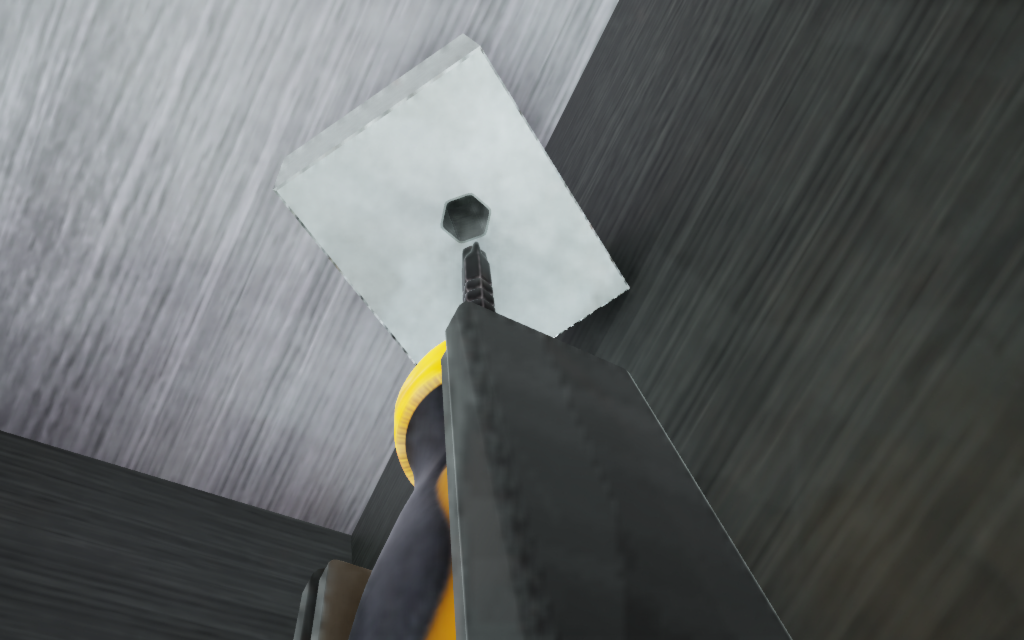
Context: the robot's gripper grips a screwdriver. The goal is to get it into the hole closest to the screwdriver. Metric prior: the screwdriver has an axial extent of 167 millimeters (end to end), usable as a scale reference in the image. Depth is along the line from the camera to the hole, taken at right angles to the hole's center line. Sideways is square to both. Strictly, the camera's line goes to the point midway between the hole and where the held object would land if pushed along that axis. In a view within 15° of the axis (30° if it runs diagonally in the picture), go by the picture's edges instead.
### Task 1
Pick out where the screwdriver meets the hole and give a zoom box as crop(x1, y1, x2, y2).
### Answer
crop(380, 160, 520, 300)
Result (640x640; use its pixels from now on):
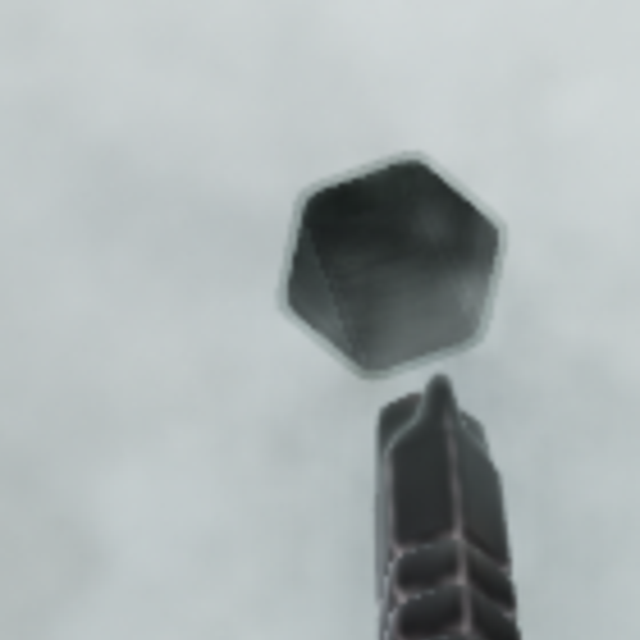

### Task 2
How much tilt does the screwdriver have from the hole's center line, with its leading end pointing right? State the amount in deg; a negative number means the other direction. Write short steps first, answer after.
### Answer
Leading end at (429, 394)
20 mm back along its center line: (442, 544)
If it were straight, that would be at (487, 538)
The difference has a component of 44.2 px left
At about 22.59 px/mm, that's 44.2 / 22.59 = 2.0 mm
Its rear end leans asin(2.0 / 20) = 6° that way, so its leading end points right
Answer: 6

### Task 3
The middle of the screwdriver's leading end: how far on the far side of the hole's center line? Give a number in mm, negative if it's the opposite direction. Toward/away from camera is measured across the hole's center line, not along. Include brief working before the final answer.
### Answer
Leading end at (429, 394), hole at (392, 267)
Gap along the axis ≈ 13.3 mm
Pushed straight in, it lands at (396, 313)
Its miss has a component of 44.1 px away from the camera
Scale that way ≈ 18.35 px/mm
Offset = 44.1 / 18.35 = 2.4 mm
Answer: 2.4

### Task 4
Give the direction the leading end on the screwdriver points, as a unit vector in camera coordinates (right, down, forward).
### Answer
[-0.07, -0.41, 0.91]

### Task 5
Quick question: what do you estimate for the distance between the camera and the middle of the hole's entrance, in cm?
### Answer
19.6 cm

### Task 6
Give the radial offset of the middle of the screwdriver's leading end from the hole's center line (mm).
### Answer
2.5 mm
